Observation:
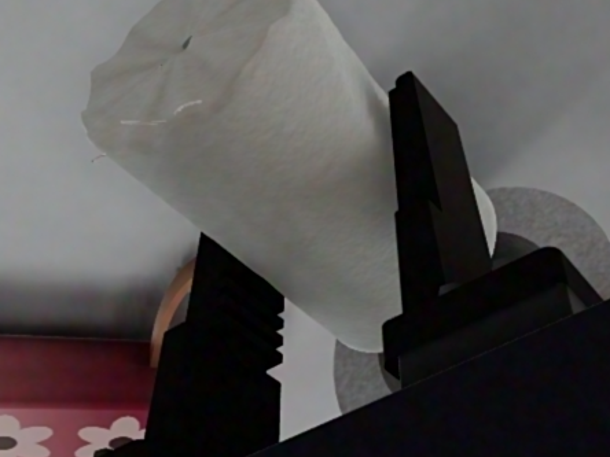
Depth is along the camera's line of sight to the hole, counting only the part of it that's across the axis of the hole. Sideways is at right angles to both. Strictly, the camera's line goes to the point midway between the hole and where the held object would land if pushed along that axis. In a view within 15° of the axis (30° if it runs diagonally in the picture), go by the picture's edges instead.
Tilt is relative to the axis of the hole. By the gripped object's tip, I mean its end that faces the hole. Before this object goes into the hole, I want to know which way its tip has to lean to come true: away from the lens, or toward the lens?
Away from the lens
